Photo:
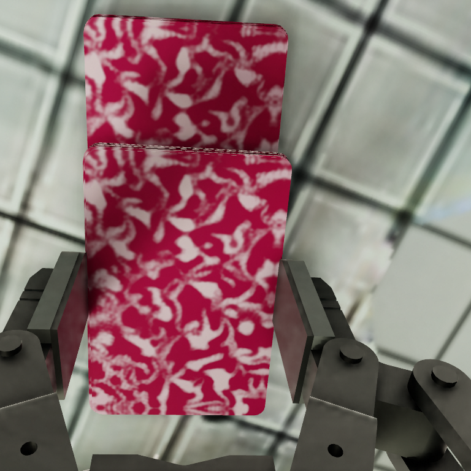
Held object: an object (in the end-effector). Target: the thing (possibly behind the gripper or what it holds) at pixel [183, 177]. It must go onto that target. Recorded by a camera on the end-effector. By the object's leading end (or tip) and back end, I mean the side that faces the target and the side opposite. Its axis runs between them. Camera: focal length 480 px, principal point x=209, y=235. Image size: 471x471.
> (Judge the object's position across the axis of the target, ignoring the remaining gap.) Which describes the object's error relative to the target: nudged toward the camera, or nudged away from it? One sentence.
It's nudged away from the camera.
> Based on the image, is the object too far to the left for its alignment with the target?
Yes
